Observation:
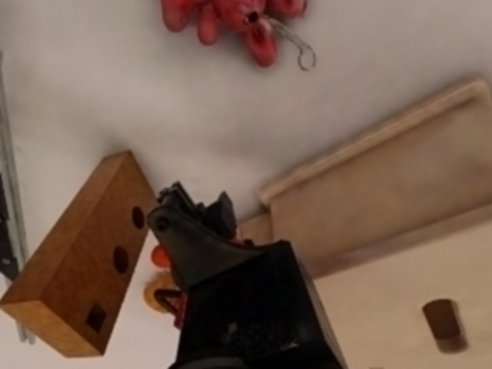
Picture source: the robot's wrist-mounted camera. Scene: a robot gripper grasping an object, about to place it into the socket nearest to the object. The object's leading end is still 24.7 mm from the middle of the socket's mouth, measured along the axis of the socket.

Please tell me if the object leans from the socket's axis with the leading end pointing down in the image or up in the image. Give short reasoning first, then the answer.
Leading end at (152, 259)
50 mm back along its center line: (223, 235)
If it were straight, that would be at (226, 248)
The difference has a component of 13.0 px up in the image
At about 1.67 px/mm, that's 13.0 / 1.67 = 7.8 mm
Its tail end leans asin(7.8 / 50) = 9° that way, so its leading end points down in the image
Answer: down
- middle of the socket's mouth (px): (121, 259)
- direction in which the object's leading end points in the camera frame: [-0.91, 0.33, 0.27]
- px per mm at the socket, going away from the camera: 0.9
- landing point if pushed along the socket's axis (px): (119, 264)
